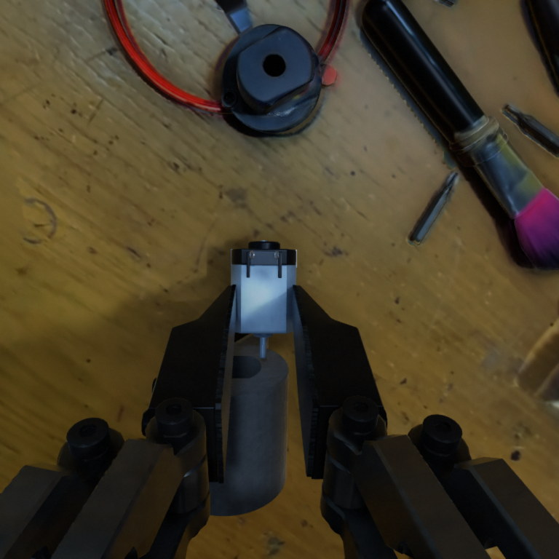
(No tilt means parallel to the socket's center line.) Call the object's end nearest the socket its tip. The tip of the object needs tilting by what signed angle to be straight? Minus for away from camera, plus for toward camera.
-14°
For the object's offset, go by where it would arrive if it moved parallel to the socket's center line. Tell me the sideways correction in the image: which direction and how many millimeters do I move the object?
Left, 10.9 mm
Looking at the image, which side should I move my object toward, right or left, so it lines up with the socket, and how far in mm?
Left, 10.9 mm
